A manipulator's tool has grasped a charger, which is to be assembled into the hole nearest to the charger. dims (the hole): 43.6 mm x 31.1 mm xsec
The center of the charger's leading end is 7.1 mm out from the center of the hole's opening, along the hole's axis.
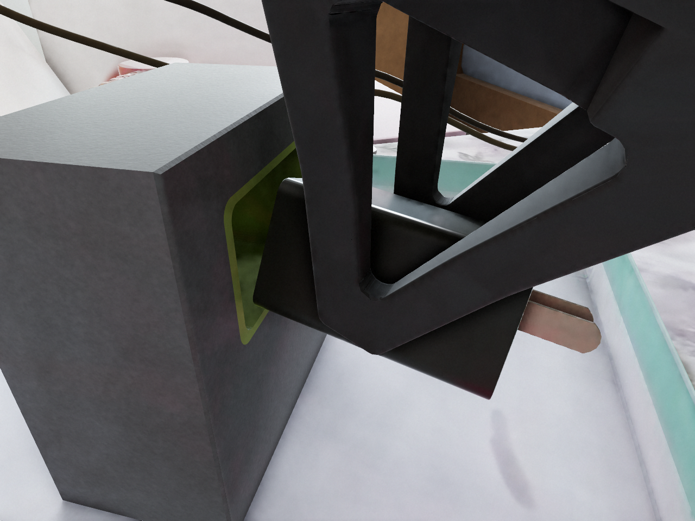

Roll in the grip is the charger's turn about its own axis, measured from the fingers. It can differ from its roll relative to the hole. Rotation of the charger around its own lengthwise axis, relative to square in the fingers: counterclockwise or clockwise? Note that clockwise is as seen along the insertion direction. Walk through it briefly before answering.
Across its leading end, its midline runs from (291, 288) to (319, 177)
Square in the fingers, that would run from (300, 282) to (310, 181)
So it's rolled about 19° clockwise
Answer: Clockwise
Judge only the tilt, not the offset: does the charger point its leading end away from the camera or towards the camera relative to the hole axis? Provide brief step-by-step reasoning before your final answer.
If it were straight, the charger would be seen about 73° from end-on
It's seen about 68° from end-on
Its rear end leans 73 - 68 = 5° towards the camera, so its leading end points away from the camera
Answer: Away
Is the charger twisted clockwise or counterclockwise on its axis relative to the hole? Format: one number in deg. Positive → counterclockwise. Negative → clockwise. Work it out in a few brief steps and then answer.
Across its leading end, its midline runs from (291, 288) to (319, 177)
Matched to the hole, that would run from (300, 281) to (310, 181)
So it's rolled about 20° clockwise
Answer: -20
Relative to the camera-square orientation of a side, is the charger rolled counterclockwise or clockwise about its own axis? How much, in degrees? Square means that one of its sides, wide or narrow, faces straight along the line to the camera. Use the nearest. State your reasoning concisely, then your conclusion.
Across its leading end, its midline runs from (291, 288) to (319, 177)
Square to the camera, that would run from (285, 289) to (324, 179)
So it's rolled about 13° counterclockwise
Answer: Counterclockwise, 13°
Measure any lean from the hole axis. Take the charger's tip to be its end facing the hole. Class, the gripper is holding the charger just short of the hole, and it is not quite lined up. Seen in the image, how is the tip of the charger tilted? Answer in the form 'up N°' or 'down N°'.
up 12°
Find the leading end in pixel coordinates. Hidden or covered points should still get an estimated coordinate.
(305, 234)
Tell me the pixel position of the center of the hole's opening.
(276, 231)
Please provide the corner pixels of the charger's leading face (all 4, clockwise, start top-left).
(278, 176), (348, 178), (323, 274), (248, 307)
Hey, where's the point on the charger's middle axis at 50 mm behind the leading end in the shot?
(510, 306)
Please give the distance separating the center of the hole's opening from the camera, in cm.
12.4 cm
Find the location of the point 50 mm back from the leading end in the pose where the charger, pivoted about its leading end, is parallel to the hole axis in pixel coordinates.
(520, 259)
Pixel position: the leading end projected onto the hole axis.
(304, 234)
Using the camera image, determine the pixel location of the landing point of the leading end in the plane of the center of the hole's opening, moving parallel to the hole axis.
(277, 231)
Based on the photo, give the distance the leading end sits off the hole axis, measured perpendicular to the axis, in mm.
0.6 mm
